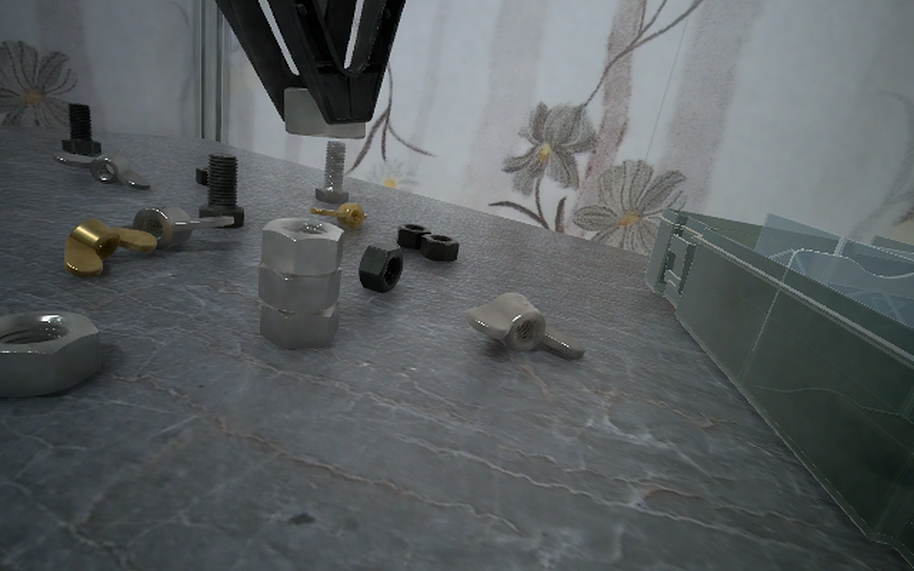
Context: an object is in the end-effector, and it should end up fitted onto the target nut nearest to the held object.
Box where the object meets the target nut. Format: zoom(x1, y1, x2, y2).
zoom(190, 90, 400, 300)
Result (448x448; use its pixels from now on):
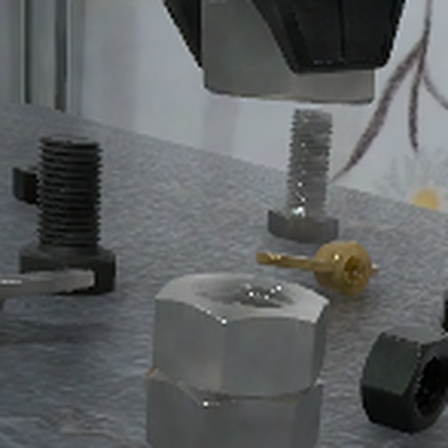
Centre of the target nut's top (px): (247, 291)
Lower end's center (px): (290, 98)
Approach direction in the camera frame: [-0.17, 0.93, 0.31]
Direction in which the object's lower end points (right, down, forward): [-0.08, 0.95, 0.31]
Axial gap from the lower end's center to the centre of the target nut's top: 29 mm
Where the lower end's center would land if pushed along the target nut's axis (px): (275, 290)
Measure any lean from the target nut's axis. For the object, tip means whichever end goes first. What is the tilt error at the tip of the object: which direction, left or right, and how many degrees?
Right, 5°
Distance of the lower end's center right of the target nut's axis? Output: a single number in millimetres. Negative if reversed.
4
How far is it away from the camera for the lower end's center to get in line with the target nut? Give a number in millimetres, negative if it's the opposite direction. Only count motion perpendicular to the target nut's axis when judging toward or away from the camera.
-2
